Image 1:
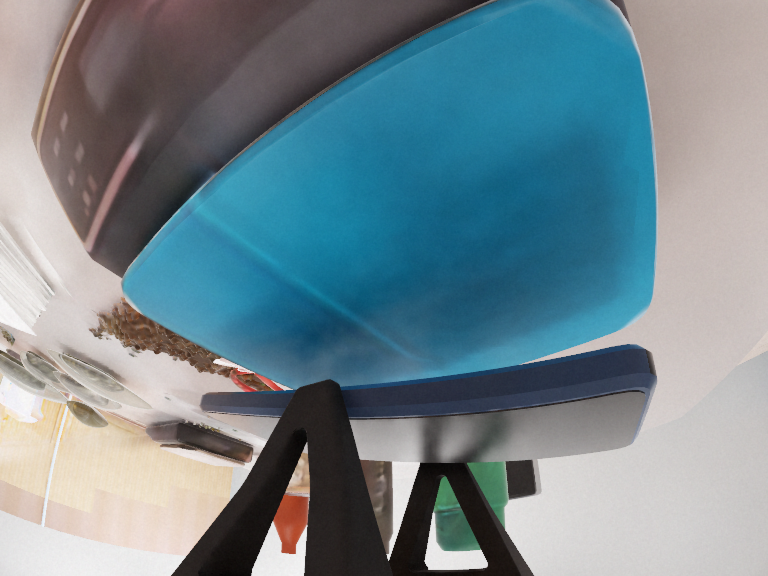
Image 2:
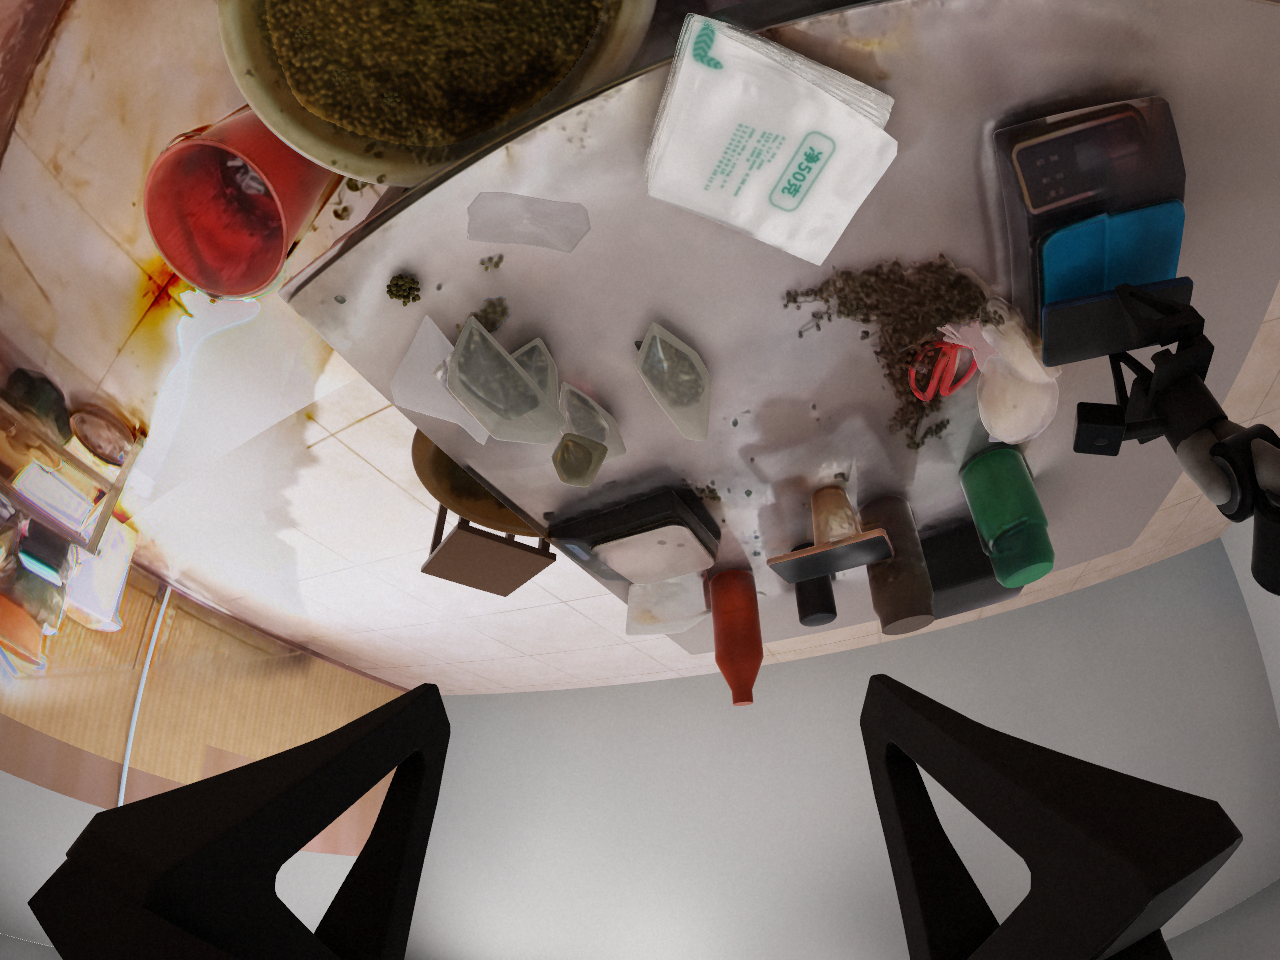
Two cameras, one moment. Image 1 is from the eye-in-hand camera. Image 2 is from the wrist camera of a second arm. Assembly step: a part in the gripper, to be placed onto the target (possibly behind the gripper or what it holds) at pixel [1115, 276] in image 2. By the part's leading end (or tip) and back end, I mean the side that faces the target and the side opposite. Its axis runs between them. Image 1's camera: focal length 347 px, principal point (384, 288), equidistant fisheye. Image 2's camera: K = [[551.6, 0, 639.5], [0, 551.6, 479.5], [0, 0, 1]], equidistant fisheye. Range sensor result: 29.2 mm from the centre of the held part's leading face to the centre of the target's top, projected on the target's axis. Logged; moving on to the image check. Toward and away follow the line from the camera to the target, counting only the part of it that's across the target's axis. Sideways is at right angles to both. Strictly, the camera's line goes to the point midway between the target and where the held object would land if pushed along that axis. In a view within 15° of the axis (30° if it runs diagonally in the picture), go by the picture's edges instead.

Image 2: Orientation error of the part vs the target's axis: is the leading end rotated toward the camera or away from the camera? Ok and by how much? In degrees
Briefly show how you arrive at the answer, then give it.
If it were straight, the part would be seen about 57° from end-on
It's seen about 50° from end-on
Its back end leans 57 - 50 = 7° toward the camera, so its leading end points away from the camera
Final answer: 7° away
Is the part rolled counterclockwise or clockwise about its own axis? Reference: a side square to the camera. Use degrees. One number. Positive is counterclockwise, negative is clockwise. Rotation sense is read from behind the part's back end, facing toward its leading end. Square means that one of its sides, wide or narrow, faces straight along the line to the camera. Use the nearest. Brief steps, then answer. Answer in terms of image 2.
Across its leading end, its midline runs from (1041, 334) to (1185, 305)
Square to the camera, that would run from (1051, 364) to (1181, 271)
So it's rolled about 31° clockwise
Final answer: -31
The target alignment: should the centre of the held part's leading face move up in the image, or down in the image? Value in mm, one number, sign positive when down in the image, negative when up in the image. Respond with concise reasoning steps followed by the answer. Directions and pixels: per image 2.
Leading end at (1117, 318), target at (1115, 276)
Gap along the axis ≈ 29.2 mm
Pushed straight on, it lands at (1101, 298)
Its miss has a component of 24.8 px down in the image
Scale that way ≈ 0.95 px/mm
Offset = 24.8 / 0.95 = 26.1 mm
Final answer: -26.1
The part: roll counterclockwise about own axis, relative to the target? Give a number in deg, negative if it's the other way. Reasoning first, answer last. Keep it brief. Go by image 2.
Across its leading end, its midline runs from (1041, 334) to (1185, 305)
Matched to the target, that would run from (1041, 334) to (1185, 305)
So it's rolled about 0°
Final answer: 0
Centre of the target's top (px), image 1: (397, 314)
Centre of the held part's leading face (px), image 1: (394, 422)
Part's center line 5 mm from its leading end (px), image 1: (392, 435)
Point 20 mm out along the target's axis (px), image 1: (398, 369)
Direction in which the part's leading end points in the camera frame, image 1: [0.14, -0.80, 0.58]
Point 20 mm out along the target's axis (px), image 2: (1127, 290)
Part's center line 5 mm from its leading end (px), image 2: (1119, 322)
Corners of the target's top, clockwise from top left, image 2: (1040, 239), (1188, 196), (1170, 308), (1040, 353)
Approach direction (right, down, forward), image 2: [-0.01, -0.82, 0.57]
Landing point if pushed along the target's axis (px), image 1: (393, 351)
